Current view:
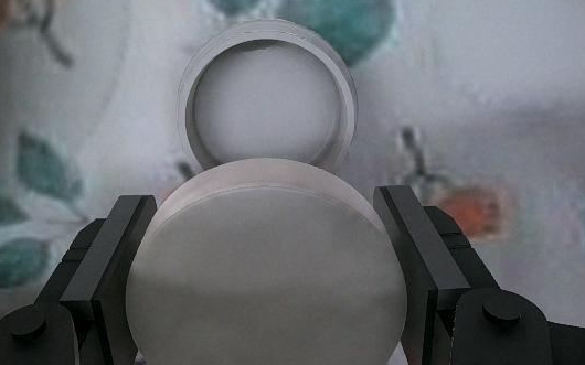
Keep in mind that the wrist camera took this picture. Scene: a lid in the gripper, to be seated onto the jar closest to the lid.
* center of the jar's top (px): (265, 121)
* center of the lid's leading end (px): (266, 275)
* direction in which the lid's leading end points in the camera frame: [0.02, -0.34, 0.94]
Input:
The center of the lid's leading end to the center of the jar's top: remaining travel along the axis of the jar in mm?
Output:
Unclear when looking along the axis: probably 18 to 32 mm. A look from the side would settle it.
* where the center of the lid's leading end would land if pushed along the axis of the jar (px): (267, 222)
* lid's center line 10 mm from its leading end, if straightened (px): (265, 300)
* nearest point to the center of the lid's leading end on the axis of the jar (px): (263, 149)
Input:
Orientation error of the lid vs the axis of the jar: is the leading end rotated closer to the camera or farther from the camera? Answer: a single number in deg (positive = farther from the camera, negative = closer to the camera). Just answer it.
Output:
-6.6
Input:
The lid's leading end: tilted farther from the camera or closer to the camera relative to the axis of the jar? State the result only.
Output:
closer
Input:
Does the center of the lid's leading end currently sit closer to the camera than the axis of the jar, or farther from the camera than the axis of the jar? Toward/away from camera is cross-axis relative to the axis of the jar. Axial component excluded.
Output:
farther
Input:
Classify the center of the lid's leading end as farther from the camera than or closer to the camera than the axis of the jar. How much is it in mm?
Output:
26 mm farther
